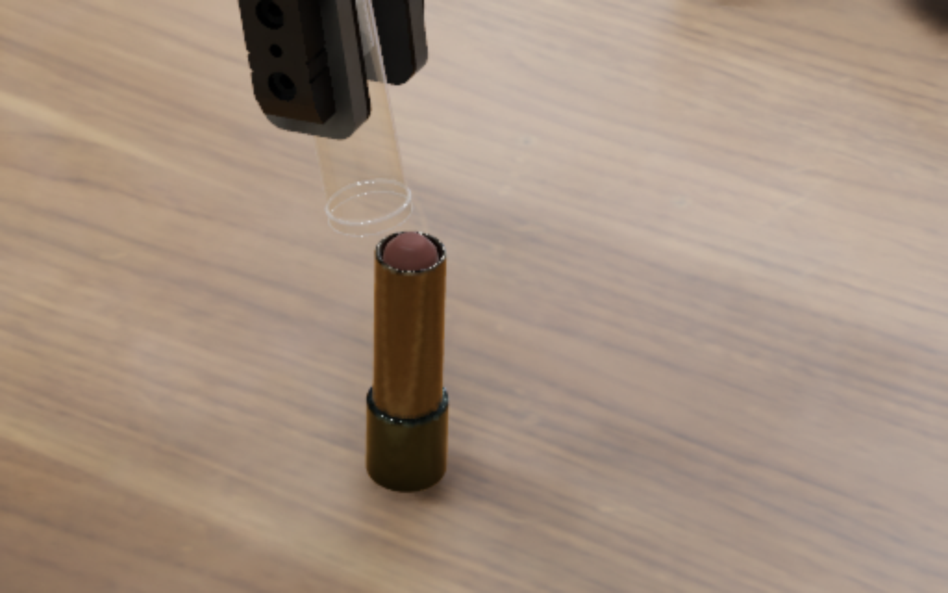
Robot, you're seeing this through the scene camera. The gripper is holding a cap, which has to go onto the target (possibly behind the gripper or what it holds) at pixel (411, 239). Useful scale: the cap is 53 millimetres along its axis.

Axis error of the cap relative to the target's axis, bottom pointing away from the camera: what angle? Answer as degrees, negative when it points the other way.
-6

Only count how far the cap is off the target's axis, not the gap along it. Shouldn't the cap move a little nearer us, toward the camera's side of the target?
Yes

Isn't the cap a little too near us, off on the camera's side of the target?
No

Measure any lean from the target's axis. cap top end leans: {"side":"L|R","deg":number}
{"side":"L","deg":11}

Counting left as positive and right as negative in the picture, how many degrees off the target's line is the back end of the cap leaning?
11°

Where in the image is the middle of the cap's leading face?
[370, 214]

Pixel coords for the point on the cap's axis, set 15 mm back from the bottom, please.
[358, 151]

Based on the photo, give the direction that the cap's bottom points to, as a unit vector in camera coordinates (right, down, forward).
[0.16, 0.84, 0.51]

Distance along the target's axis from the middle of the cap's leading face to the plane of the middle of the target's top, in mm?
3.0 mm

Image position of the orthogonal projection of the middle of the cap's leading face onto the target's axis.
[411, 227]

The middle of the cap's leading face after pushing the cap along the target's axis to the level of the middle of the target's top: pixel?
[370, 226]

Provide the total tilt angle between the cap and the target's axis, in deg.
12 degrees
